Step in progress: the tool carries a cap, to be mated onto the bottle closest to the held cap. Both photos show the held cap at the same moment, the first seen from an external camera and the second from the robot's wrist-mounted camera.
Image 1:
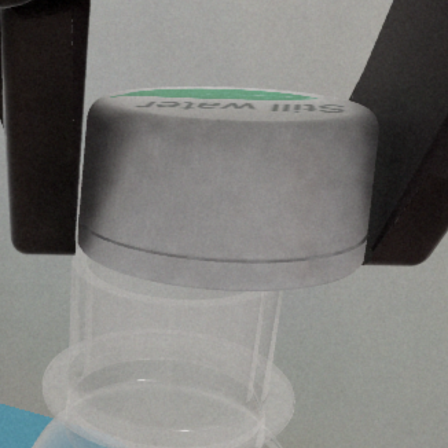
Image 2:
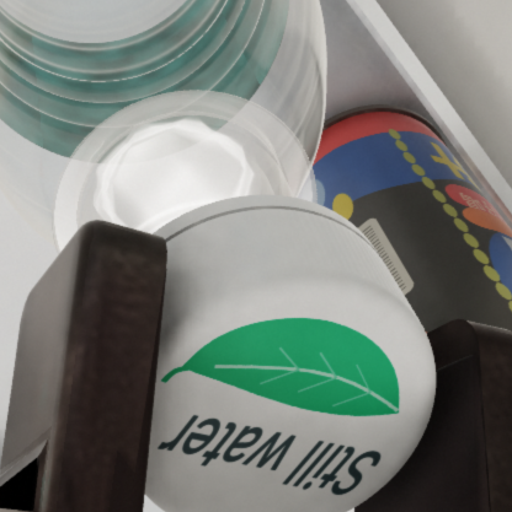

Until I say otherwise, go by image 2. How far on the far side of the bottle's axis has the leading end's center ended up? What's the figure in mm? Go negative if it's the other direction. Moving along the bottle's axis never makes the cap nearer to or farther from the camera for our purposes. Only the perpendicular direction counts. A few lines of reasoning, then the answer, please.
Image 2: leading end at x=243, y=332, bottle at x=209, y=297
Image 1: leading end at x=217, y=247, bottle at x=177, y=261
Let g be the gap along the axis, d the offset away from image 2's camera, and s the offset to the right in image 2
s ≈ 2.3 mm
In image 2 it looks 4.7 mm out along the axis: 0.59 g + 0.81 d - 0.01 s = 4.7
In image 1 it looks 2.0 mm out along the axis: 0.93 g - 0.26 d + 0.26 s = 2.0
Solving: g = 2.6 mm, d = 3.9 mm
Answer: 3.9
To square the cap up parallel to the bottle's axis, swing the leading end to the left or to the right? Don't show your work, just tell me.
Right
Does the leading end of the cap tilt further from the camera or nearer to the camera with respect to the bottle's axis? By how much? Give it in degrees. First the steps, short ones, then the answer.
Leading end at x=243, y=332
10 mm back along its center line: x=266, y=384
If it were straight, that would be at x=263, y=391
The difference has a component of 4.8 px nearer to the camera
At about 7.48 px/mm, that's 4.8 / 7.48 = 0.6 mm
Its rear end leans asin(0.6 / 10) = 3° that way, so its leading end points further from the camera
Answer: 3° further
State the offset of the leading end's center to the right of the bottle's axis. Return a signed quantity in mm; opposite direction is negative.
2.3
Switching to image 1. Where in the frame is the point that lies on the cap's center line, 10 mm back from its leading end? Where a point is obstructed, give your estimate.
x=225, y=160
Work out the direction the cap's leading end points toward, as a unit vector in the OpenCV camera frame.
[-0.02, 0.91, 0.42]
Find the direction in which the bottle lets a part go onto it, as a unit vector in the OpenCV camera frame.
[-0.01, 0.87, 0.49]
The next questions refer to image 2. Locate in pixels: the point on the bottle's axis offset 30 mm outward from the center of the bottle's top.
x=269, y=495
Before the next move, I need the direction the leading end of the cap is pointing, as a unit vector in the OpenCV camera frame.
[-0.15, -0.54, 0.83]
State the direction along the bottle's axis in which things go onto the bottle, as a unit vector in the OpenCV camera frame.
[-0.12, -0.61, 0.78]
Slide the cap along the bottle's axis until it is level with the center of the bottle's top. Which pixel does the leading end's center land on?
x=239, y=318
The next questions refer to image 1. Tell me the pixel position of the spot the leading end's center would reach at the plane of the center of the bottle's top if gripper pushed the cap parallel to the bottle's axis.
x=214, y=267
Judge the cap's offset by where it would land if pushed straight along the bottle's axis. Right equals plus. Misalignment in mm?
4.5 mm
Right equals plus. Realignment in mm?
-4.5 mm
